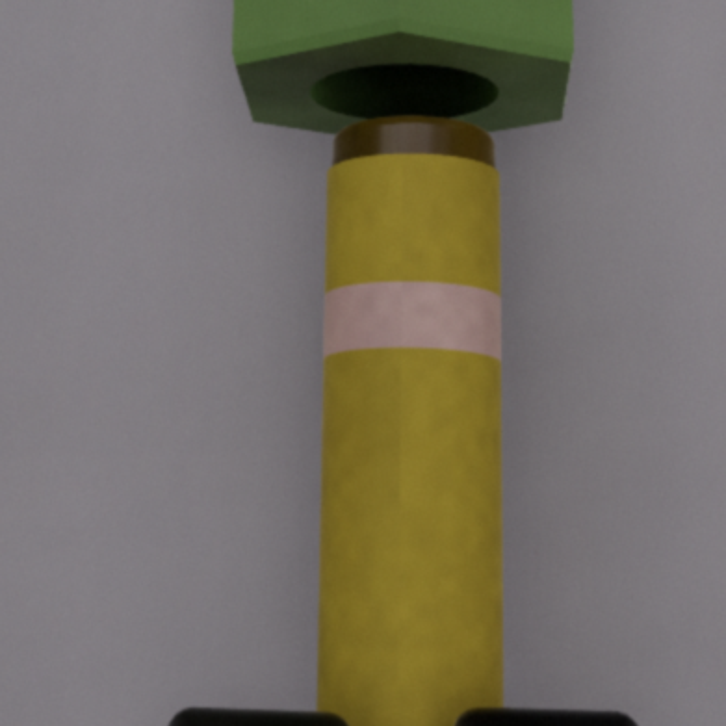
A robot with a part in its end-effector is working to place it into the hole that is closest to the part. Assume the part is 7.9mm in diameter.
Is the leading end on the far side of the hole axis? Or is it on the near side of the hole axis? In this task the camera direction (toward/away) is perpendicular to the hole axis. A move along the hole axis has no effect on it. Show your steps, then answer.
Leading end at [413, 134], hole at [404, 93]
Gap along the axis ≈ 2.7 mm
Pushed straight in, it lands at [413, 79]
Its miss has a component of 14.5 px to the near side
Scale that way ≈ 6.61 px/mm
Offset = 14.5 / 6.61 = 2.2 mm
So: near side

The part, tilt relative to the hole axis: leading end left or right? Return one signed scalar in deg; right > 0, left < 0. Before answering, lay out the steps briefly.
Leading end at [413, 134]
20 mm back along its center line: [410, 582]
If it were straight, that would be at [414, 582]
The difference has a component of 4.2 px left
At about 23.37 px/mm, that's 4.2 / 23.37 = 0.2 mm
Its rear end leans asin(0.2 / 20) = 1° that way, so its leading end points right
So: 1
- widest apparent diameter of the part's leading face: 162 px
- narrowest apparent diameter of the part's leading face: 42 px
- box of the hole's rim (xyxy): [310, 63, 498, 121]
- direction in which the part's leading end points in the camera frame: [0.03, -0.95, 0.31]
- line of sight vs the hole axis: 72 deg
